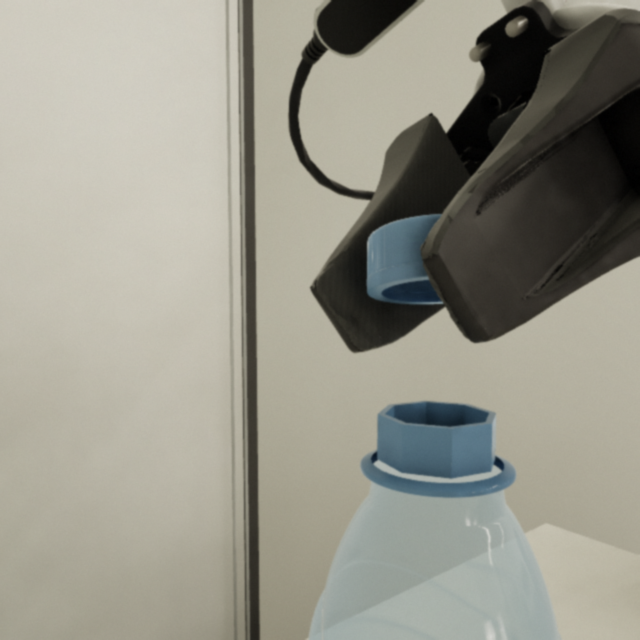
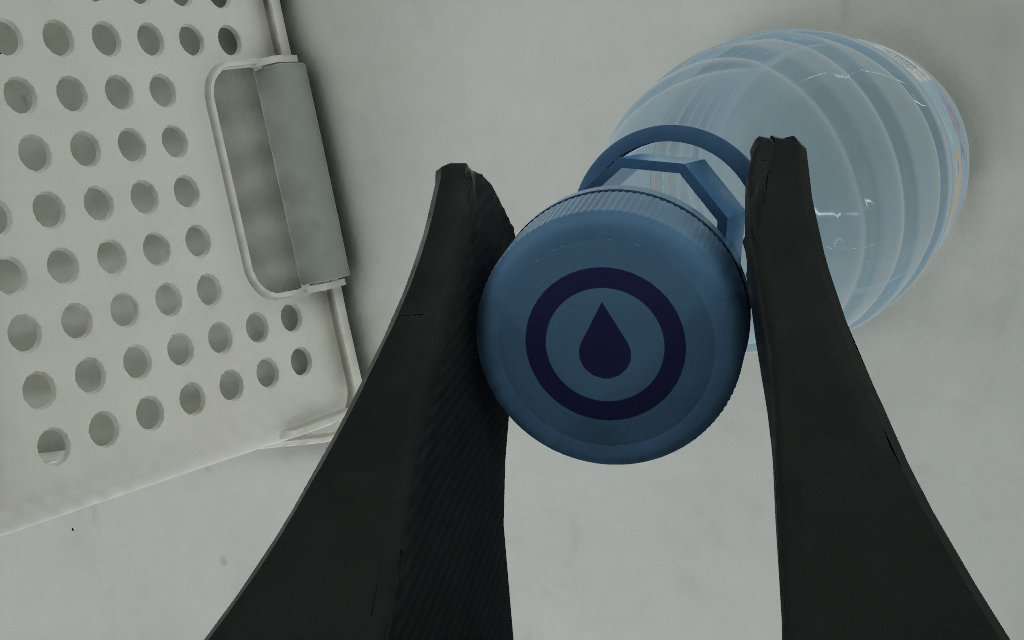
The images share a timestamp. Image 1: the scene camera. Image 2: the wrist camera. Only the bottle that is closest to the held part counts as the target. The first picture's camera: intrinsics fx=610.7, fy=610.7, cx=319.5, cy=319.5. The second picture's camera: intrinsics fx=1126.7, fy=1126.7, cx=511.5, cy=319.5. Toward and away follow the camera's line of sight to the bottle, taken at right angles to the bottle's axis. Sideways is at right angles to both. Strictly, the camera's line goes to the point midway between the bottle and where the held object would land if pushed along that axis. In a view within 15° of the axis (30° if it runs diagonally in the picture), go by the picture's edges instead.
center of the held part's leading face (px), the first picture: x=437, y=291
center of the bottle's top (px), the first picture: x=436, y=413
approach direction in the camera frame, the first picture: [0.00, 1.00, 0.08]
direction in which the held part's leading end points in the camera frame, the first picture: [0.01, 0.99, -0.16]
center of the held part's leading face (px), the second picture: x=621, y=310
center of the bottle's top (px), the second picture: x=644, y=242
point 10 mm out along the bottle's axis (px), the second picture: x=619, y=251
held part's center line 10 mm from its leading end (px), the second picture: x=608, y=335
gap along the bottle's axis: 25.8 mm
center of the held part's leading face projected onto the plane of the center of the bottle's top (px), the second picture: x=684, y=277
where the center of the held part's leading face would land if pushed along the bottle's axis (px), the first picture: x=435, y=405
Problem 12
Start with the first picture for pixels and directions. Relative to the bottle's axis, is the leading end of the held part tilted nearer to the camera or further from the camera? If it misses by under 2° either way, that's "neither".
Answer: nearer
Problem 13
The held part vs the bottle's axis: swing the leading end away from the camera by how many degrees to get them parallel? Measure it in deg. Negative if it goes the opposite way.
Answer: +14
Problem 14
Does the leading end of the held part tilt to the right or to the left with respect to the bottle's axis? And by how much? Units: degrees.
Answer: 3° right
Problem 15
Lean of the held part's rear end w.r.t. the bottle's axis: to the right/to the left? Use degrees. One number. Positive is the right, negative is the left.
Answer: -3
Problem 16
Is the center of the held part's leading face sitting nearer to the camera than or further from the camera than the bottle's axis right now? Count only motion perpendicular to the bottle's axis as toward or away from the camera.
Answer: further
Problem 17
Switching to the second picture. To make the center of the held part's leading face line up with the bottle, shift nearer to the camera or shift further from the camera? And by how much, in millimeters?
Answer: 3.5 mm further
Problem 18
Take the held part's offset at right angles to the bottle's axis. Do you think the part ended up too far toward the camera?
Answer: Yes
